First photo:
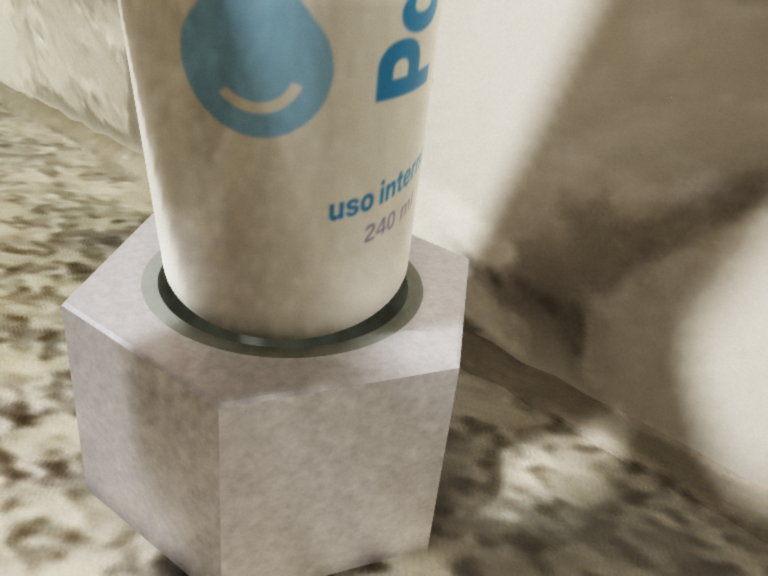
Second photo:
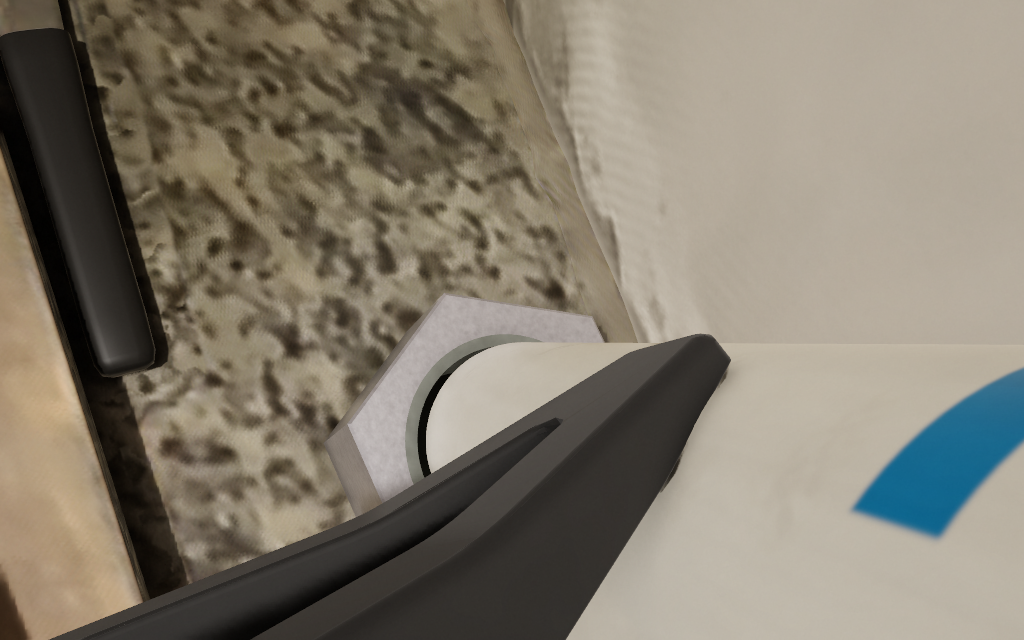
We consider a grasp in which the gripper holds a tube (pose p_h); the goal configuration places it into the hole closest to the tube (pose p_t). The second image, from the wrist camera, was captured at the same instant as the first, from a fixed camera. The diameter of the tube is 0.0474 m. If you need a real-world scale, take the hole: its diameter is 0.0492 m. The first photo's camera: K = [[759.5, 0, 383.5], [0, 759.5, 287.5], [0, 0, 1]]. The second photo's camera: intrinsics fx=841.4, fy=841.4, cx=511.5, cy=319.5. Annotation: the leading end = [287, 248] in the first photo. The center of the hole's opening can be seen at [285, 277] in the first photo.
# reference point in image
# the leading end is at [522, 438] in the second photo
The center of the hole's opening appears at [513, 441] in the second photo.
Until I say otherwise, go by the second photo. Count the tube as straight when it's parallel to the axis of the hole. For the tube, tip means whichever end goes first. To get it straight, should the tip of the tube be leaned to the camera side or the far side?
Lean it 11° to the camera side.
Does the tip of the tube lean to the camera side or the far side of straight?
It leans to the far side, by 11°.
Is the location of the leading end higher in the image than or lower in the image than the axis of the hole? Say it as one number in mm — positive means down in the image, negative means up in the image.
0.2
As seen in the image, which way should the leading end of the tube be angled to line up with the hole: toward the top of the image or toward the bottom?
bottom
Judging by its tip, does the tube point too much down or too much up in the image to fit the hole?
up
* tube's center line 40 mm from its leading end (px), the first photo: [285, 60]
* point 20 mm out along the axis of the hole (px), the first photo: [289, 184]
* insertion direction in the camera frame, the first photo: [-0.09, 0.86, 0.50]
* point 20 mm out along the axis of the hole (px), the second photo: [541, 431]
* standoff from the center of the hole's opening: 6.5 mm
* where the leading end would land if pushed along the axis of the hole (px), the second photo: [513, 441]
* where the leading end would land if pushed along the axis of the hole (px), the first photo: [286, 277]
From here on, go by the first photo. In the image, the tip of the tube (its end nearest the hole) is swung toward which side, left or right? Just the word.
right
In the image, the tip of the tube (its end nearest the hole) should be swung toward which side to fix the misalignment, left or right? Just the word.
left
